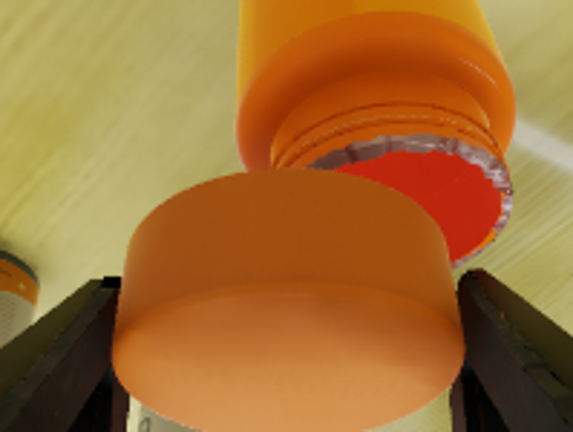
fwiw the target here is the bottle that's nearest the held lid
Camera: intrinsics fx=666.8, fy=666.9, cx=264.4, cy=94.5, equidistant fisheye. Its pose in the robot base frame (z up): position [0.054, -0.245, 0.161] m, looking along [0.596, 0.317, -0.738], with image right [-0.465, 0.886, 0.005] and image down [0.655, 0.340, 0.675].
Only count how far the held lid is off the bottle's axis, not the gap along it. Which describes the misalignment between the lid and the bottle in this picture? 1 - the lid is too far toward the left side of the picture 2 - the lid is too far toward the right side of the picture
1

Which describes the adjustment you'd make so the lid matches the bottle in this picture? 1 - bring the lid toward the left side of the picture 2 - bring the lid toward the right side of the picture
2

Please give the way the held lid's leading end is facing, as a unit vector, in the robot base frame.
[0.03, 0.03, -1.00]

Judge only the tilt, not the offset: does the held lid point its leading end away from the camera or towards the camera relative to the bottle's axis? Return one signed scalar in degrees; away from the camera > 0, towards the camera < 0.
3

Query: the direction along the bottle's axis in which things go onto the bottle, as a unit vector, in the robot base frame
[0.00, 0.00, -1.00]

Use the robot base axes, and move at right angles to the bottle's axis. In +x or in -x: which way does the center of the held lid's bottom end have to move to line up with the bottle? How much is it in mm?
-x, 11.2 mm

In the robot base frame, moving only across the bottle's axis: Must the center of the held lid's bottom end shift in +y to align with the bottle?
yes

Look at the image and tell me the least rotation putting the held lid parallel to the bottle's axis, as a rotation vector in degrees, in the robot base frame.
[-2, 2, 0]

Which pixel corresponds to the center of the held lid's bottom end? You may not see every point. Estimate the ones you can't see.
(287, 277)

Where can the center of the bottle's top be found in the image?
(394, 224)

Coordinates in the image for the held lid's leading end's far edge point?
(302, 351)

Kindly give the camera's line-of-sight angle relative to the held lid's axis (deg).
56 deg

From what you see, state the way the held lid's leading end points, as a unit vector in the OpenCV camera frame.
[0.01, -0.64, 0.77]

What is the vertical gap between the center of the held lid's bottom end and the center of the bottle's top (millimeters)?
7.3 mm

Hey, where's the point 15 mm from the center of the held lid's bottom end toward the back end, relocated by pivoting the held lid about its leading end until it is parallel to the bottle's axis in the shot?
(289, 364)

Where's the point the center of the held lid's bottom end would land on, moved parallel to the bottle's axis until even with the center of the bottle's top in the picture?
(285, 239)
